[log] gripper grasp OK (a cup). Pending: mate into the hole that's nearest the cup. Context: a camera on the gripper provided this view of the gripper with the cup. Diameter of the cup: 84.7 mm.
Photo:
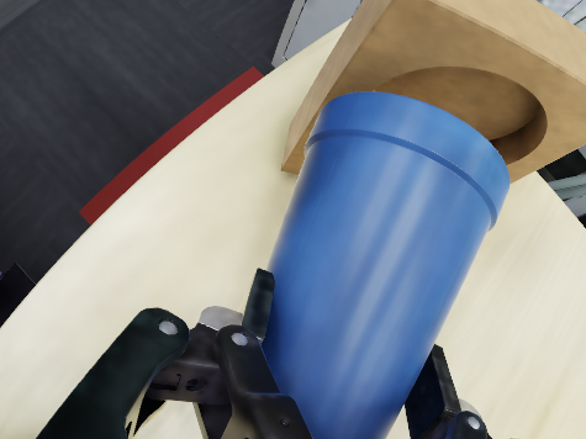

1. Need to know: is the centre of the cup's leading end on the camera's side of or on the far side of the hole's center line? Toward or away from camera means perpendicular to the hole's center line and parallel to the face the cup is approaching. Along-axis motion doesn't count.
camera's side
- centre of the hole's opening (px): (453, 128)
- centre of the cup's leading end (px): (411, 158)
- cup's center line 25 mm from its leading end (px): (390, 209)
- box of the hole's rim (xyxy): [359, 66, 547, 172]
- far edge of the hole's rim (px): (448, 171)
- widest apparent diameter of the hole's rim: 188 px
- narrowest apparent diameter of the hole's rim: 106 px
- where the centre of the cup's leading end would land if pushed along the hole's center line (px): (414, 115)
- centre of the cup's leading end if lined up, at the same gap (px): (452, 169)
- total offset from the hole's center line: 19.3 mm
